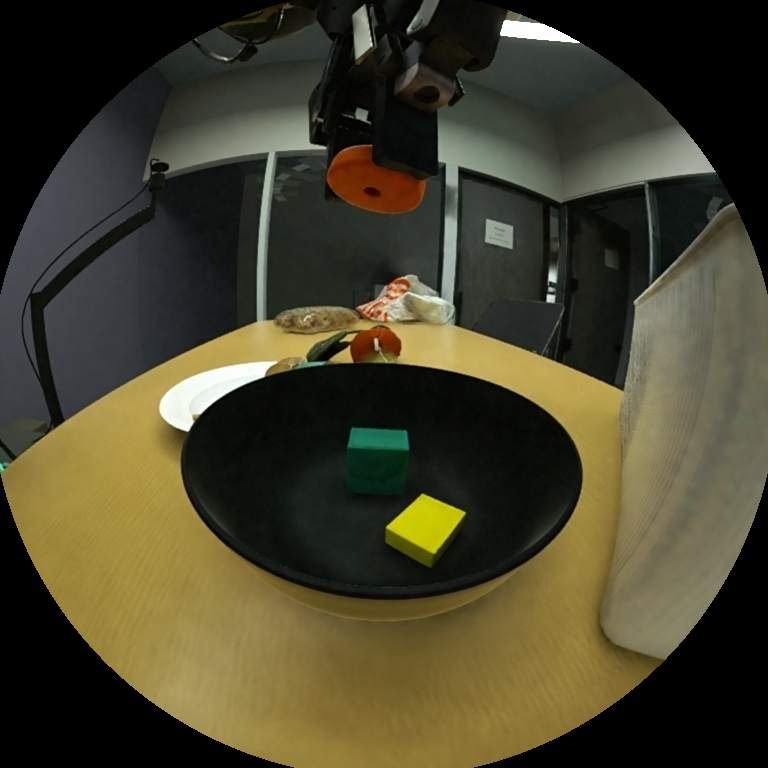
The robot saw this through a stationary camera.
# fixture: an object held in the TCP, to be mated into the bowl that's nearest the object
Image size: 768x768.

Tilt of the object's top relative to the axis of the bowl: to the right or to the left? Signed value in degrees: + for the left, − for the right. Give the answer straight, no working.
-13
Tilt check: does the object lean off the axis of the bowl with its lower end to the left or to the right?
left
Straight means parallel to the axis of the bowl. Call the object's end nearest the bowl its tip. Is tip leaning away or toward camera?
toward
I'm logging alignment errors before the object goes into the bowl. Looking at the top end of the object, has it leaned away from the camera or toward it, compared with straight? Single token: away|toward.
away
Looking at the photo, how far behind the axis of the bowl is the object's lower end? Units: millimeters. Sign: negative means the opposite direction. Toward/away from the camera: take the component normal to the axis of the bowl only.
-9.0
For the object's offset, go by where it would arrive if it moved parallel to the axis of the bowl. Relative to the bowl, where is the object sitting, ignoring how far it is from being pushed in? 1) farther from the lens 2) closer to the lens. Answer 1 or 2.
2
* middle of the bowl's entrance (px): [384, 409]
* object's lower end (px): [372, 192]
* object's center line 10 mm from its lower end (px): [379, 172]
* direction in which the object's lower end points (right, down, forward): [-0.27, 0.95, 0.15]
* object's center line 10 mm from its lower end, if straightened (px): [373, 169]
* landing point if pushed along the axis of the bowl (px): [364, 417]
